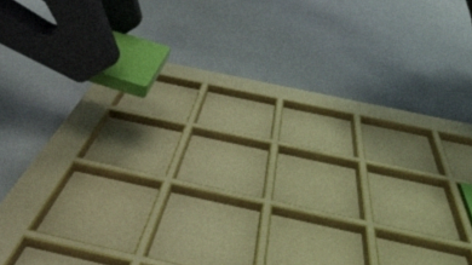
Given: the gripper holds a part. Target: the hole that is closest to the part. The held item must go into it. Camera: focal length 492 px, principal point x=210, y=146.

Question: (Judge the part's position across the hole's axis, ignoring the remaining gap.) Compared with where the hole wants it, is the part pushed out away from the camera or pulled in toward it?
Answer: Pushed out

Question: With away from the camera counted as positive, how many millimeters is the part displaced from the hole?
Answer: 3.9 mm

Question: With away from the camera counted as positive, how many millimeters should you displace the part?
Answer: -3.9 mm

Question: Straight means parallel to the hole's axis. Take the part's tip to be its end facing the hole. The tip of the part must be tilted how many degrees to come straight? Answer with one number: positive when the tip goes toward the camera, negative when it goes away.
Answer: +2°

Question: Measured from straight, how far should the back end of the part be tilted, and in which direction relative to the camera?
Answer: 2°, away from the camera

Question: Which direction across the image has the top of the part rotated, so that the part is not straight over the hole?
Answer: Right

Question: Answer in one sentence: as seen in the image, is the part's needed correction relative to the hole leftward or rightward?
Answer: Its needed correction is rightward.

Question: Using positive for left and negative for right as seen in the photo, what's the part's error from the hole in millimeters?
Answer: +6.3 mm
